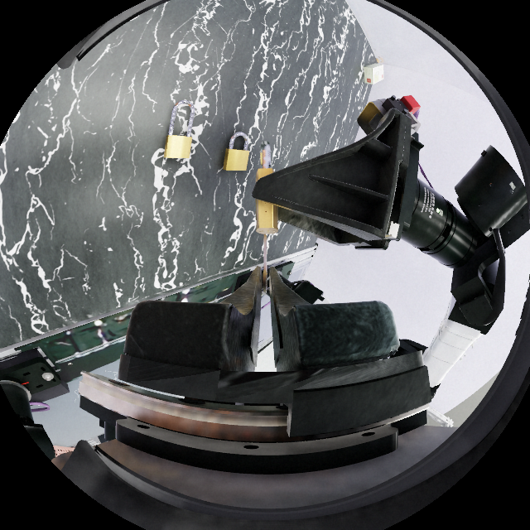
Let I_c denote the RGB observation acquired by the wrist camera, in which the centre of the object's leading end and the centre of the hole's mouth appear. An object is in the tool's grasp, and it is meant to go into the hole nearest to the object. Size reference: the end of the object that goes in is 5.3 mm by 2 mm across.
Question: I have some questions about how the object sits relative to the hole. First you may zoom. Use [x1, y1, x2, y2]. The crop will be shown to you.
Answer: [240, 200, 340, 300]
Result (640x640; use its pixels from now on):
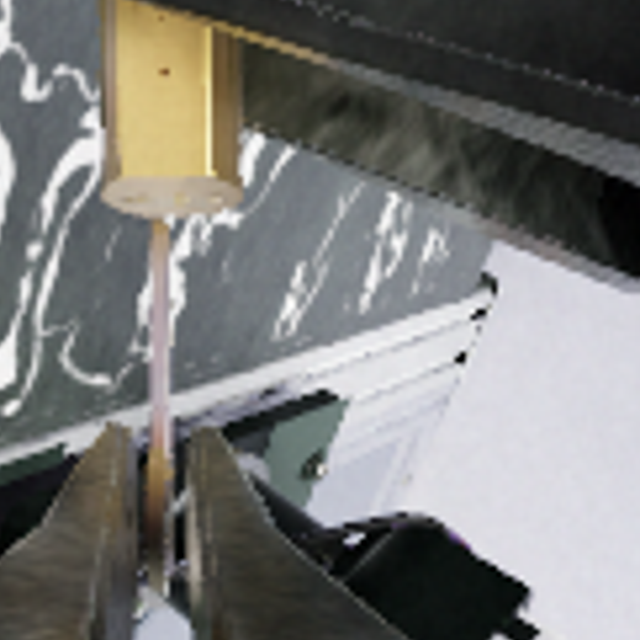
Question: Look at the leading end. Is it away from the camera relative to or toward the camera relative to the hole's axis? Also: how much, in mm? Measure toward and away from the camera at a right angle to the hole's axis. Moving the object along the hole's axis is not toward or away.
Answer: Can't tell exactly from this view: somewhere between 5.0 mm toward and 26.0 mm away. A closer look or another angle would help.
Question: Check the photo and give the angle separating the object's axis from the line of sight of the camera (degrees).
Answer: 83 degrees
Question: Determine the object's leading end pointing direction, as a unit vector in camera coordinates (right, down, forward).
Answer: [0.00, -1.00, -0.02]
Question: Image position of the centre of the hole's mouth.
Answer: [173, 202]
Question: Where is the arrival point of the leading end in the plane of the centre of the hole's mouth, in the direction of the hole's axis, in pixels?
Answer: [160, 203]
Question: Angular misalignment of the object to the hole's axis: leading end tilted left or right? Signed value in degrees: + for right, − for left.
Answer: 1
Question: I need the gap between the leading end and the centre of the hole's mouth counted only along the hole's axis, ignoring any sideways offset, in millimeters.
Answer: 2.1 mm
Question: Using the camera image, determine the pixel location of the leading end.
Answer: [160, 221]
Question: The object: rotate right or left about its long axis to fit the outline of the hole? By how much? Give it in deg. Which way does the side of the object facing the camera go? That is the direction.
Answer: Hard to tell from this view: somewhere between 9 degrees left and 44 degrees right. A closer look or another angle would help.
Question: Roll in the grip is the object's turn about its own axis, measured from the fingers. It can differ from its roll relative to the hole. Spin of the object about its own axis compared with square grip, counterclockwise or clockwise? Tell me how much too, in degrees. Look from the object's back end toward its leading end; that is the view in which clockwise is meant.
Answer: Can't tell exactly from this view: probably between 5 degrees clockwise and 48 degrees counterclockwise. A closer look or another angle would help.
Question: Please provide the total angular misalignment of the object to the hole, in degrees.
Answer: 4 degrees
